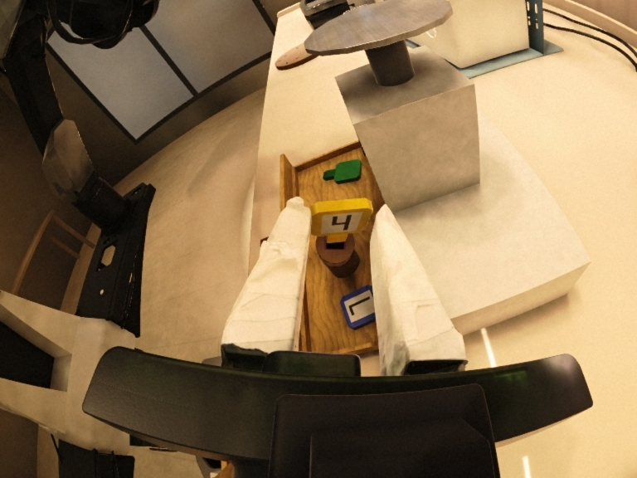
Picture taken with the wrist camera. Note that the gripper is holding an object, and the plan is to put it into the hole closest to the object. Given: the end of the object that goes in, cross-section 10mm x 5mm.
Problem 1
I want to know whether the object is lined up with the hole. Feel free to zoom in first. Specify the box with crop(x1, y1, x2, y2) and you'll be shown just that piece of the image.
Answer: crop(280, 180, 380, 280)
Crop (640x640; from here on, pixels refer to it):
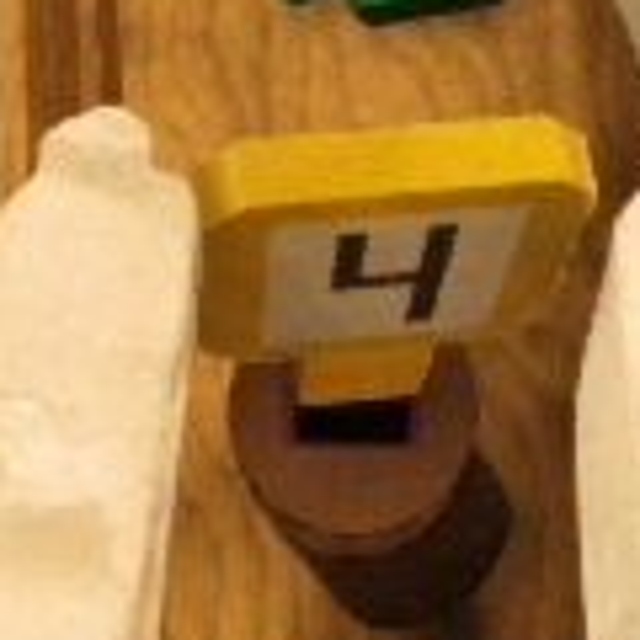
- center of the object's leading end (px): (352, 384)
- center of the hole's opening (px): (352, 409)
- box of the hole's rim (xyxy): [292, 375, 412, 444]
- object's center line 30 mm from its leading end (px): (387, 222)
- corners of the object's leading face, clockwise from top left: (295, 367), (402, 356), (410, 401), (301, 412)
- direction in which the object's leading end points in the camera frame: [-0.03, 0.37, 0.93]

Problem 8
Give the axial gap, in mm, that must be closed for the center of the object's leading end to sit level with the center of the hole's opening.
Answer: Can't tell exactly when looking along the axis: probably 23 to 42 mm. A side view would settle it.
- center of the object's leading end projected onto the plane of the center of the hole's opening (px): (348, 431)

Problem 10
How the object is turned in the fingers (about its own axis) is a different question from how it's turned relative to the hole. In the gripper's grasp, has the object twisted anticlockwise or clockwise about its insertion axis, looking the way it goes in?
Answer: Anticlockwise

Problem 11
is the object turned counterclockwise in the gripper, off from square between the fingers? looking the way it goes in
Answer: yes

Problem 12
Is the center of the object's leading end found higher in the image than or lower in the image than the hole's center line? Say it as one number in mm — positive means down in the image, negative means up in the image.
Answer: 2

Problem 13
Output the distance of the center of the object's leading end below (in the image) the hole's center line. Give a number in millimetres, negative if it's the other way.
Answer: 2

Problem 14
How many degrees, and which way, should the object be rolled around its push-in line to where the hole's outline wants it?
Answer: 9° clockwise.

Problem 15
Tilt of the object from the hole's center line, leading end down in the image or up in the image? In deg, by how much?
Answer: down, 12°

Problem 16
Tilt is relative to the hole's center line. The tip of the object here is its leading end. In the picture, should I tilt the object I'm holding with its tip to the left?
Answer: No
